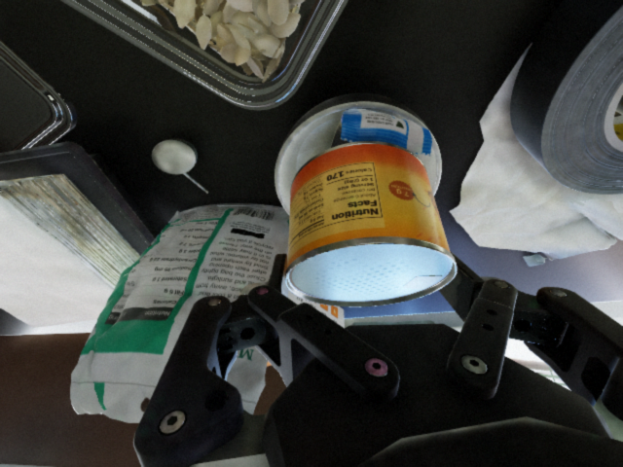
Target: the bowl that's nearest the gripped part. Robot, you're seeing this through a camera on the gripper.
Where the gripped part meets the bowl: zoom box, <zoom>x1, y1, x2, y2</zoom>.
<zoom>200, 0, 530, 330</zoom>
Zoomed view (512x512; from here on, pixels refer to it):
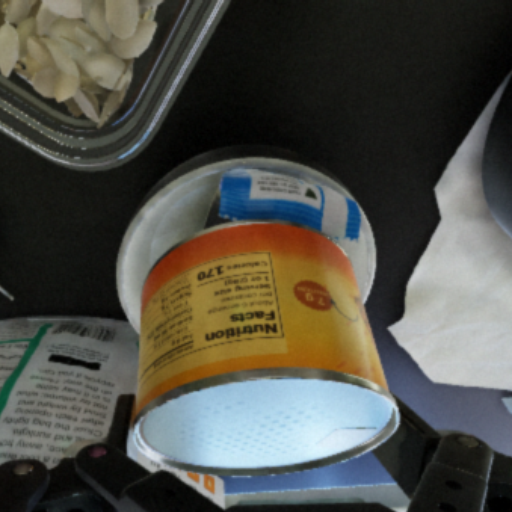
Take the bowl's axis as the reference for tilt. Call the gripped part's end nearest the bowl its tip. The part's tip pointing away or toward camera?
toward
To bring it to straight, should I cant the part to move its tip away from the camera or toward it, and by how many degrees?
Tip away from the camera, 14°
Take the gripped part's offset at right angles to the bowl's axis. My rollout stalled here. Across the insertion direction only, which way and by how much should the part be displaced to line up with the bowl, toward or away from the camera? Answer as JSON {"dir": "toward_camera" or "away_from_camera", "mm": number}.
{"dir": "away_from_camera", "mm": 10.7}
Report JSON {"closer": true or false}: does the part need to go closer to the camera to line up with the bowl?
{"closer": false}
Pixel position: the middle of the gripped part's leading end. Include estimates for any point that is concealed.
(244, 301)
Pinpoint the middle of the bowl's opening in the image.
(241, 290)
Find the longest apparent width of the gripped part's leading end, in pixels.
214
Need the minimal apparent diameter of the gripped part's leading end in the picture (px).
134
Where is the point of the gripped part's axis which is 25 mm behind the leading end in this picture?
(250, 353)
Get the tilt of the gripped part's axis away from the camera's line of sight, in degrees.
51
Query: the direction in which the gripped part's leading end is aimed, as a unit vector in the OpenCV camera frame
[0.00, -0.86, 0.52]
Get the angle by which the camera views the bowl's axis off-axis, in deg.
36
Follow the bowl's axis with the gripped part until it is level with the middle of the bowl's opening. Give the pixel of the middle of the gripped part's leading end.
(241, 270)
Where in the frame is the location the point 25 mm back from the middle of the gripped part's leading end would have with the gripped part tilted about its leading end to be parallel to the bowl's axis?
(248, 342)
